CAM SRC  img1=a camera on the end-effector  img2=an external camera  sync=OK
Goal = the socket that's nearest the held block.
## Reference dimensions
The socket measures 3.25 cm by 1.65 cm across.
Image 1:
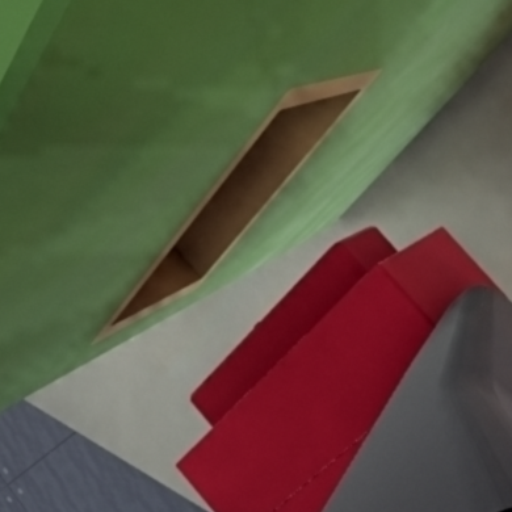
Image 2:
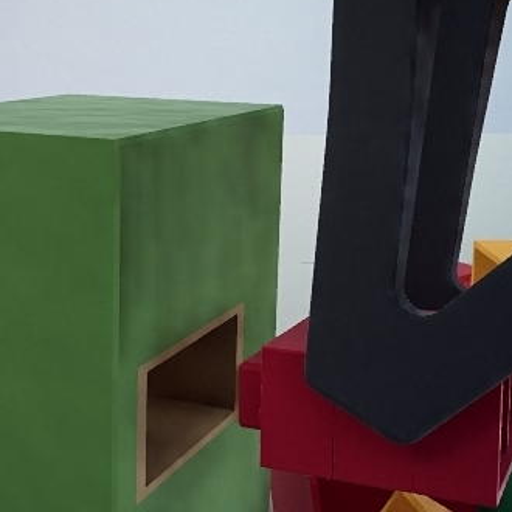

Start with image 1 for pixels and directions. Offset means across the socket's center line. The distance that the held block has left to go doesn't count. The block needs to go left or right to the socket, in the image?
Right
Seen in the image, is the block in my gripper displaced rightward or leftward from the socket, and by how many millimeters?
Leftward, 3.6 mm
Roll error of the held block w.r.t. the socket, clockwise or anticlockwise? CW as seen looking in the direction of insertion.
clockwise
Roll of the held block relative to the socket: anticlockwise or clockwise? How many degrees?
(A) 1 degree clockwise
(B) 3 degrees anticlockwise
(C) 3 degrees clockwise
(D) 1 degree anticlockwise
C
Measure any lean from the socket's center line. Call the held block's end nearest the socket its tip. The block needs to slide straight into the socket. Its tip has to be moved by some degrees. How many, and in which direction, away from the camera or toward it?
2 degrees, toward the camera.
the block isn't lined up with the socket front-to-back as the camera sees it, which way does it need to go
back, away from the camera
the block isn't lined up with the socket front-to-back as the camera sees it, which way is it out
forward, toward the camera
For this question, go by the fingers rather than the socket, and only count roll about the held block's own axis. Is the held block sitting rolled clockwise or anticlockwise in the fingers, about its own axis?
anticlockwise
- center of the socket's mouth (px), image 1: (233, 210)
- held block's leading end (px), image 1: (276, 312)
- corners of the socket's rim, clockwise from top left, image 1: (279, 109), (362, 88), (201, 279), (109, 327)
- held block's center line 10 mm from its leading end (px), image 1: (344, 390)
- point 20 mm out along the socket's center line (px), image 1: (362, 353)
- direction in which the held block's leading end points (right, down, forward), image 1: [-0.66, -0.74, 0.10]
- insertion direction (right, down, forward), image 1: [-0.67, -0.74, 0.06]
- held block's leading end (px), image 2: (268, 372)
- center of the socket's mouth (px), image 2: (195, 393)
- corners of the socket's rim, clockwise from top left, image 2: (146, 372), (237, 313), (234, 411), (145, 488)
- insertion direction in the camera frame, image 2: [-0.88, -0.09, 0.46]
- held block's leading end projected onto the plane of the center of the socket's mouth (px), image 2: (194, 359)
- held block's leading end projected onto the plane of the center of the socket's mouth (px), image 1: (200, 226)
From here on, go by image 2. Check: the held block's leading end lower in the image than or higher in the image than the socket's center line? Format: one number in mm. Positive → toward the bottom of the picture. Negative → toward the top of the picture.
-4.8
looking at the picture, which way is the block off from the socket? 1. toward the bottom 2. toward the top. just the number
2
